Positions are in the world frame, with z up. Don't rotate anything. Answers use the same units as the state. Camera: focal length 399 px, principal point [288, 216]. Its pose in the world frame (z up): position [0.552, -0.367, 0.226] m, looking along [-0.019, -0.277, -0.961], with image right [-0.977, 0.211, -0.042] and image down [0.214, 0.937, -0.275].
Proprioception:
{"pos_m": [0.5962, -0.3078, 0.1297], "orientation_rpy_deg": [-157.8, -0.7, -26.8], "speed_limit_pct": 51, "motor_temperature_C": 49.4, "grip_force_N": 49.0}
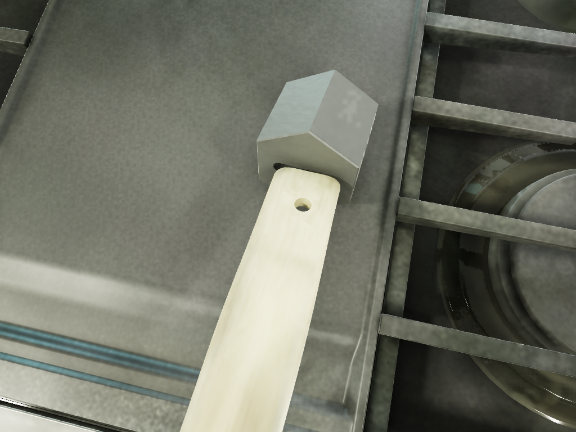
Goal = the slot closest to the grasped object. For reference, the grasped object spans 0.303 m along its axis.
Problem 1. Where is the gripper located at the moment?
[0.5962, -0.3078, 0.1297]
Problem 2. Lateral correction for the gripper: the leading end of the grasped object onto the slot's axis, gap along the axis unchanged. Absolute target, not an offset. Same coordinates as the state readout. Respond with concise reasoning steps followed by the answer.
Now at [0.5962, -0.3078, 0.1297]
Move by [0.0026, -0.0002, -0.0036]
x: 0.5962 + 0.0026 = 0.5988
y: -0.3078 - 0.0002 = -0.3080
z: 0.1297 - 0.0036 = 0.1261
Answer: [0.5988, -0.3080, 0.1261]
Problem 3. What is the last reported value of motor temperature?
49.4 C
